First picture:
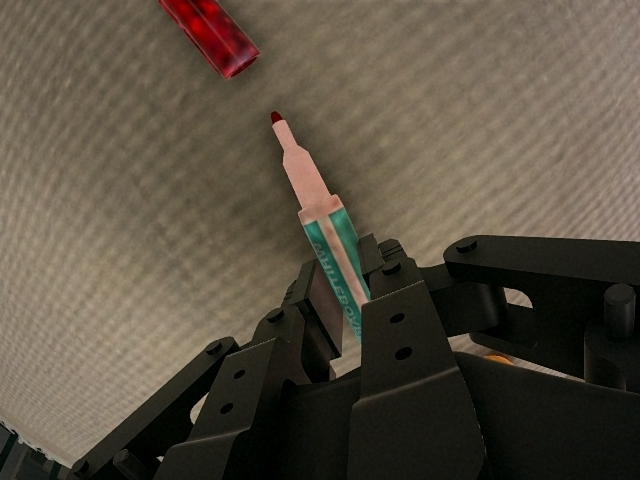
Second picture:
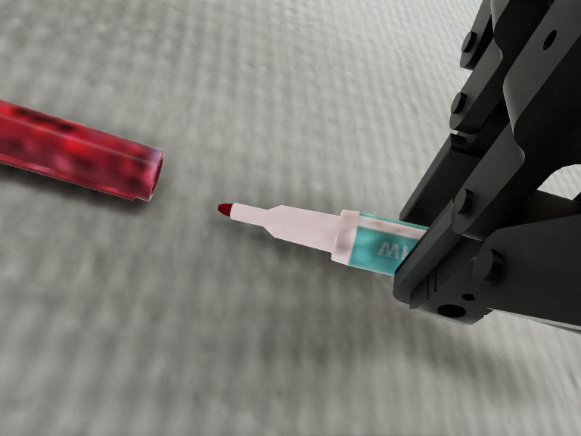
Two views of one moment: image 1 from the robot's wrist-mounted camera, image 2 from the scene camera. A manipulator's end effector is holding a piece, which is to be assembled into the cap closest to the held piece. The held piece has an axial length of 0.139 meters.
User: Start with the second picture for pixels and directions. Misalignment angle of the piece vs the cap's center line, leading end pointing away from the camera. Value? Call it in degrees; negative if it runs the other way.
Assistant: +21.0
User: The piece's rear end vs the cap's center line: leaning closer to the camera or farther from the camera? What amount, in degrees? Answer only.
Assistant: Closer, 21.0°
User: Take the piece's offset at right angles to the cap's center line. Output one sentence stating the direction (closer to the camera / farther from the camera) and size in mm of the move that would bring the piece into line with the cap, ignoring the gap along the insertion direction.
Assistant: Move it 1 mm closer to the camera.
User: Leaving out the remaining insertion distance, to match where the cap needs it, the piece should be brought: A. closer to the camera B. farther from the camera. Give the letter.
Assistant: A
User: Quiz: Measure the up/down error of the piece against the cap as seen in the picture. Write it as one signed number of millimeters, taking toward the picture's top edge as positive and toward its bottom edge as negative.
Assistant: -4 mm
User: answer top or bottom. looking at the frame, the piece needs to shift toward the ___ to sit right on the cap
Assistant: top
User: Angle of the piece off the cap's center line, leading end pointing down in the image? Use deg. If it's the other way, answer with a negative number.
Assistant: +4.0
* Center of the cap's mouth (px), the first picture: [244, 66]
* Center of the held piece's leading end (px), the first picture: [273, 112]
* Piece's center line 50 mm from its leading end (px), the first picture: [332, 235]
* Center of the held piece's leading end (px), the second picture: [218, 207]
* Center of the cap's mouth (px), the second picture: [157, 176]
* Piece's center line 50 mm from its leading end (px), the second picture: [379, 244]
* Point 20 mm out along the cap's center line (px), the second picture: [223, 196]
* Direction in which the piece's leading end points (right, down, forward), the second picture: [-0.97, -0.22, 0.10]
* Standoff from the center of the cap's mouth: 20 mm
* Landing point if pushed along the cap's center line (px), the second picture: [153, 188]
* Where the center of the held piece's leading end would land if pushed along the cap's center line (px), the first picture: [240, 71]
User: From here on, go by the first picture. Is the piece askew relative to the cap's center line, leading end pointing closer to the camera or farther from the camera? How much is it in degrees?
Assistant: Farther, 18.2°
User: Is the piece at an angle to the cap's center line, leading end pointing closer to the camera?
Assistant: No
